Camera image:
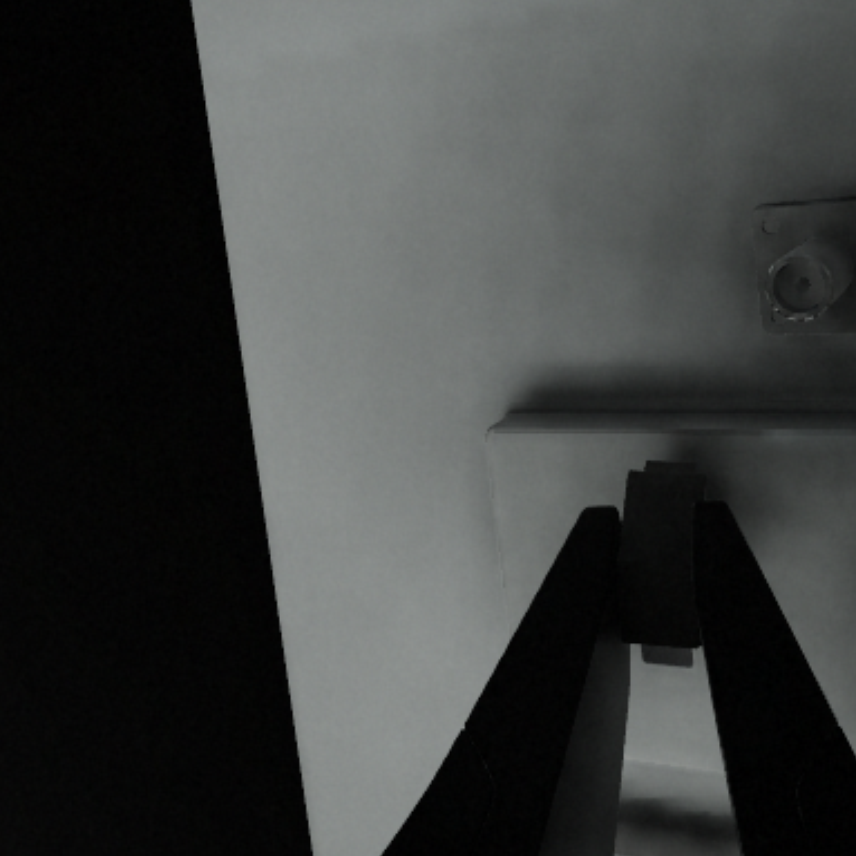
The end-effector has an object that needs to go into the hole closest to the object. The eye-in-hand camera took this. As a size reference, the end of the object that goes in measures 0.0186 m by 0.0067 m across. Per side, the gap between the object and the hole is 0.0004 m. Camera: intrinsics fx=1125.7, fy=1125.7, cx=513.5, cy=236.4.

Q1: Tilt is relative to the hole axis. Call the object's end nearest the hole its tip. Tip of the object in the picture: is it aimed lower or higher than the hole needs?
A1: lower
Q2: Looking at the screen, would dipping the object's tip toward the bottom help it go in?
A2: No
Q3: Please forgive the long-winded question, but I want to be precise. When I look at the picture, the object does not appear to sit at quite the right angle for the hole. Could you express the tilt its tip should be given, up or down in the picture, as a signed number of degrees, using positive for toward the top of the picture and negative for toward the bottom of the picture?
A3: +3°
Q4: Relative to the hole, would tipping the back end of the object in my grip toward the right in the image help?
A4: No
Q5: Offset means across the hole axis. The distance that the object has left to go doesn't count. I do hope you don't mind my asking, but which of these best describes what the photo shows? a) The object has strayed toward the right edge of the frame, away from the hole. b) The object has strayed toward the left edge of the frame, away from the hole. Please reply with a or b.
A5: a
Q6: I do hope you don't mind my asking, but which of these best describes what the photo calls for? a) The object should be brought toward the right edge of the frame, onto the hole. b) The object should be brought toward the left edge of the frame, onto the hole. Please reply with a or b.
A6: b
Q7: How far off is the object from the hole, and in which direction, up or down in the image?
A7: 12.0 mm up
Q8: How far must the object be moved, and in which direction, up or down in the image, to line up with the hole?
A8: 12.0 mm down
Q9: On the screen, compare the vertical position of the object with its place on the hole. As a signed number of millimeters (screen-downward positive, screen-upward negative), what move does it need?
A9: +12.0 mm
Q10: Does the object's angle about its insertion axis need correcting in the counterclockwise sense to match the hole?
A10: Yes.
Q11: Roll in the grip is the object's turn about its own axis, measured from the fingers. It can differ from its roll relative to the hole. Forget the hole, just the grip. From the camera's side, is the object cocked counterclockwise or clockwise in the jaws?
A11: clockwise
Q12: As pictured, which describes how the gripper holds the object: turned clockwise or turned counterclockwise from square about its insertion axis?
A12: It's held turned clockwise from square.
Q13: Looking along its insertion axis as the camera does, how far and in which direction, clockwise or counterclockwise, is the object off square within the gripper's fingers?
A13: It's 6° clockwise off square in the fingers.
